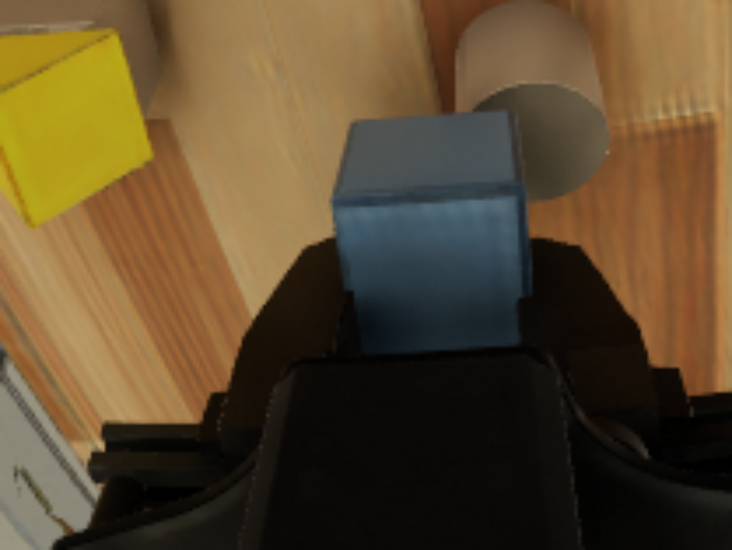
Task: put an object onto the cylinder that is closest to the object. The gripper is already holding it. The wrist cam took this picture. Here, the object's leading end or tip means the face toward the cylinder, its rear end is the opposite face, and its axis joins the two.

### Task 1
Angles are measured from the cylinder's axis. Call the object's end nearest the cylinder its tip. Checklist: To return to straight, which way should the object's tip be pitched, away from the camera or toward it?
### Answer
The tip should be pitched 13° toward the camera.
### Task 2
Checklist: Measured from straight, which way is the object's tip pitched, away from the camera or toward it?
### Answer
The tip is pitched 13° away from the camera.
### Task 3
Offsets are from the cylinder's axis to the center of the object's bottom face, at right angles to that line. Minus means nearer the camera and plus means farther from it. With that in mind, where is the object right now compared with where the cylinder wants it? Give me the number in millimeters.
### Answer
+13 mm
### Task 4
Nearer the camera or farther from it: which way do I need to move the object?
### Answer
Nearer the camera.
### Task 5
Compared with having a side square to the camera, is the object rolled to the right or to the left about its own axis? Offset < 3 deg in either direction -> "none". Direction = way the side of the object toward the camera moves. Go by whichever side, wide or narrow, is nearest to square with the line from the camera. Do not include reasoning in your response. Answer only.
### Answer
Left
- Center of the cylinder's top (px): (533, 145)
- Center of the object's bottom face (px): (447, 266)
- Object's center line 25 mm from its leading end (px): (446, 349)
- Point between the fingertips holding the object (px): (447, 293)
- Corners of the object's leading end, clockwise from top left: (348, 117), (516, 105), (534, 391), (389, 400)
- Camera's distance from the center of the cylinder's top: 19.0 cm
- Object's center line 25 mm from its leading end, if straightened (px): (448, 374)
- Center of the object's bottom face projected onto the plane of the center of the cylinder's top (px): (447, 201)
